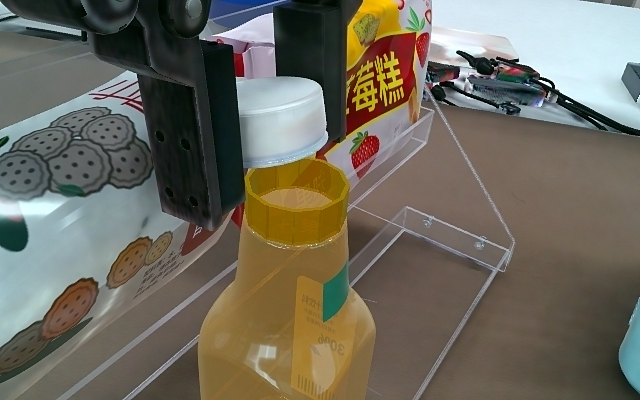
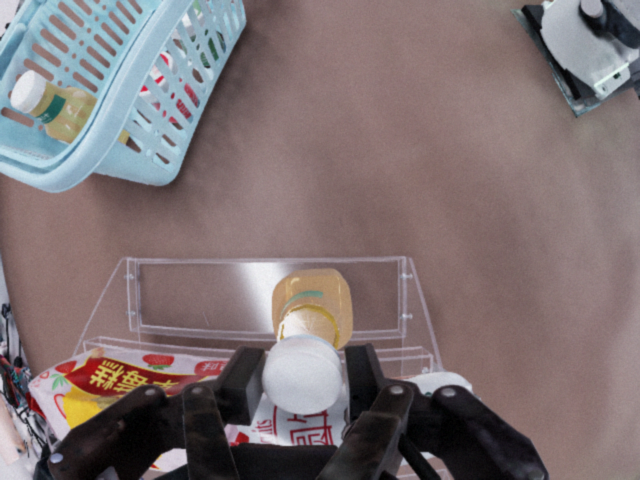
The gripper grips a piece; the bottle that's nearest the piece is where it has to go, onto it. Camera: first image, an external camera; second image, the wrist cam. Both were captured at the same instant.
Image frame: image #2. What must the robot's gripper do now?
Swing the piece's back end 12° nearer to the camera, pivoting on its leading end. Shift the piece 13.9 mm nearer to the camera. Then guide it straight on.
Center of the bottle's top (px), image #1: (297, 181)
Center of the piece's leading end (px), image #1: (267, 143)
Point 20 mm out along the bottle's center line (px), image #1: (300, 123)
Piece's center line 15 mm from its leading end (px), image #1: (260, 98)
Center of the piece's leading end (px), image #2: (303, 367)
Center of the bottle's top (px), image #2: (308, 338)
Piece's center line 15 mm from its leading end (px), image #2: (301, 383)
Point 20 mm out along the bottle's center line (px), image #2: (306, 349)
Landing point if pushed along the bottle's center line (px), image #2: (304, 362)
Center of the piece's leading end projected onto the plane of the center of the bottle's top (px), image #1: (267, 164)
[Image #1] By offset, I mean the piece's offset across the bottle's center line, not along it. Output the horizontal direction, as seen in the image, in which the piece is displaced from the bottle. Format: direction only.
left
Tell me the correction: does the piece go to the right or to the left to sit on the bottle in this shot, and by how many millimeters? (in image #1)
To the right, 9.8 millimeters
